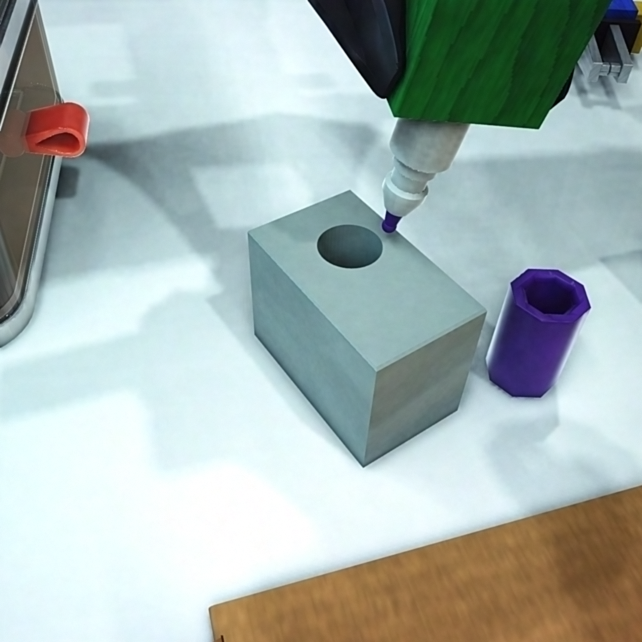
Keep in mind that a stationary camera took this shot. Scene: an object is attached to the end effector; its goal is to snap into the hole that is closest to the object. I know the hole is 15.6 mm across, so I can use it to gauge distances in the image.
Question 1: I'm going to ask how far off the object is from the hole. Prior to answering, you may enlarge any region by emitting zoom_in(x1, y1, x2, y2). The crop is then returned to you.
zoom_in(240, 40, 540, 340)
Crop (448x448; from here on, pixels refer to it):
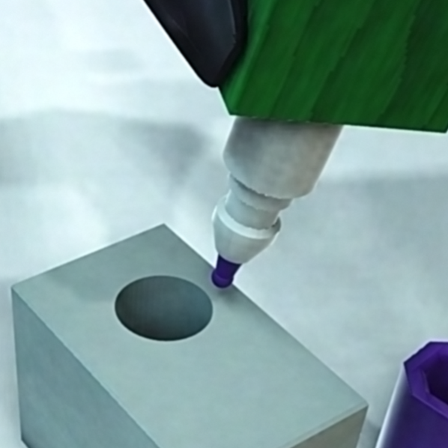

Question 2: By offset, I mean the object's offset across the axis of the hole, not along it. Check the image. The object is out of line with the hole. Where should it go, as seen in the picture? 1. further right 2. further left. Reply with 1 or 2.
2

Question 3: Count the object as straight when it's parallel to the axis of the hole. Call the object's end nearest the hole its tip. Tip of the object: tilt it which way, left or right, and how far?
12° to the right

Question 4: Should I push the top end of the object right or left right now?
Left

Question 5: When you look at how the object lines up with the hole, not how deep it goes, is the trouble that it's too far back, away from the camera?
Yes

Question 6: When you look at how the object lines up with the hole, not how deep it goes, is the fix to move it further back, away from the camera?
No

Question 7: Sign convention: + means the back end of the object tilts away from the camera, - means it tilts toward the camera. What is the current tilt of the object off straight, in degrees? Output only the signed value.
-2

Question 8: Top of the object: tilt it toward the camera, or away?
Away
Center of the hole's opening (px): [163, 307]
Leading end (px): [219, 284]
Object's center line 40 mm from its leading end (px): [313, 63]
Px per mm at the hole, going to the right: 6.3
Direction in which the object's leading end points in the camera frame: [-0.23, 0.61, 0.76]
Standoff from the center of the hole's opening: 0.3 cm
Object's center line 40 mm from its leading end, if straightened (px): [249, 46]
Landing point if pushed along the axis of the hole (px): [217, 299]
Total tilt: 12°
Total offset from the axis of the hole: 0.9 cm
